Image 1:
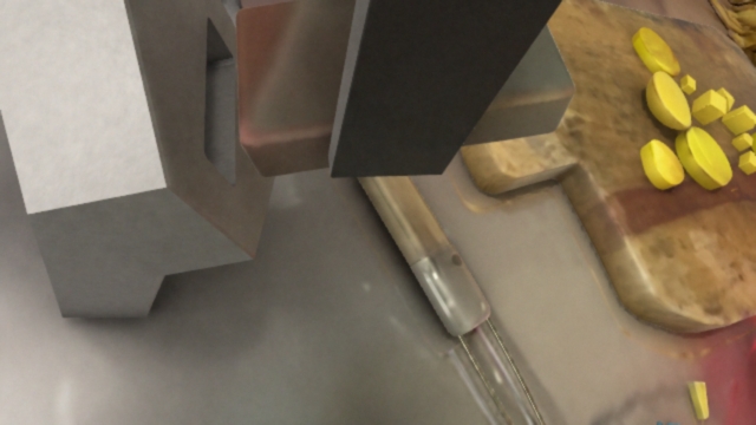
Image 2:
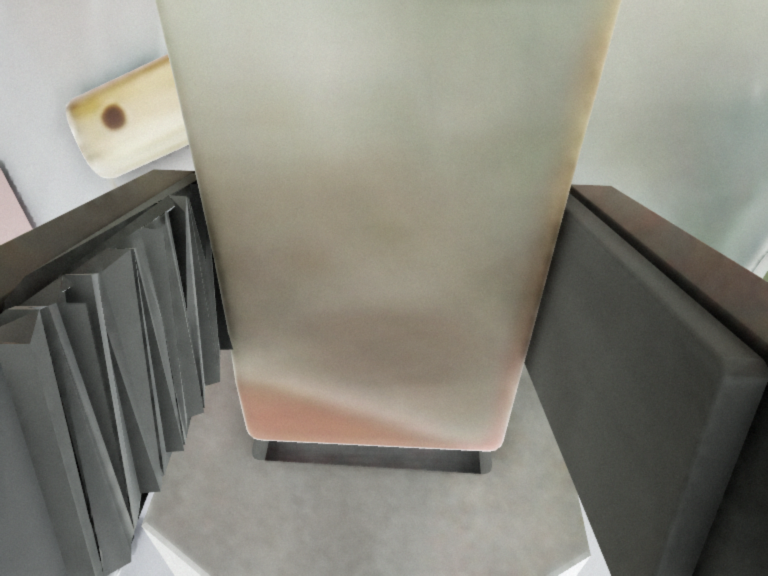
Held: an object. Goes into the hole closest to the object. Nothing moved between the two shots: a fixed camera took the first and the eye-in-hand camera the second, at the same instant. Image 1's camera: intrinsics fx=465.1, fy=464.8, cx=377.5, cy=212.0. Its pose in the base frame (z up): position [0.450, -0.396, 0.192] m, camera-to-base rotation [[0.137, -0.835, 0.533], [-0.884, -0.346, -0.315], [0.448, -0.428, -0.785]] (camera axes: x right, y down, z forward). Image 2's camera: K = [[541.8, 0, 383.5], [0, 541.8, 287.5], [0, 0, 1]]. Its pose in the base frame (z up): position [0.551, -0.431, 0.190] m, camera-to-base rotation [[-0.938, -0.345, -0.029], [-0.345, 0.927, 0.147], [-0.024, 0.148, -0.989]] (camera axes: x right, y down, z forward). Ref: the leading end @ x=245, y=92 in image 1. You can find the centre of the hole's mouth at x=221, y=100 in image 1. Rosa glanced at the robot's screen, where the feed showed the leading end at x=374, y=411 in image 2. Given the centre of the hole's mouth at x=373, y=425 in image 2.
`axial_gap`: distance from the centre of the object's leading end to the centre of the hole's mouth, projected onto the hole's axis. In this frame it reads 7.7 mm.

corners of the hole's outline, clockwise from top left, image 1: x=207, y=13, x=234, y=59, x=235, y=189, x=203, y=155
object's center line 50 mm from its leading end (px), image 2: x=378, y=180
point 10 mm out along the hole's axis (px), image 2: x=373, y=397
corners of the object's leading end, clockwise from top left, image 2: x=267, y=371, x=488, y=383, x=498, y=457, x=246, y=443
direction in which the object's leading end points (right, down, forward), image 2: [-0.02, 0.78, 0.63]
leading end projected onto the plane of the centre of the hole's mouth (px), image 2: x=374, y=432
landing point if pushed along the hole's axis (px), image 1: x=218, y=97

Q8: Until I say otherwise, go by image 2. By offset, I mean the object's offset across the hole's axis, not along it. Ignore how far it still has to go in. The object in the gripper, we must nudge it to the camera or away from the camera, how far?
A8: Away from the camera, 2 mm.

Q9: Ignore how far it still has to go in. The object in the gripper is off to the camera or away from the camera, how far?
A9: To the camera, 2 mm.

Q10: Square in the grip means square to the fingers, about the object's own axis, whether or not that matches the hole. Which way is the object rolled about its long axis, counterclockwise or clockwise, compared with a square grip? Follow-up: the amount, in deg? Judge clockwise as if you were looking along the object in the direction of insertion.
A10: clockwise, 2 degrees

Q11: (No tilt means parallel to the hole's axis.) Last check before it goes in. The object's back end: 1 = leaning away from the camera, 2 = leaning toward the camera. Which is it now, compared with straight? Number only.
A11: 1

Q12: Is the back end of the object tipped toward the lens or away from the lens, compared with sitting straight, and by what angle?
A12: Away from the lens, 4°
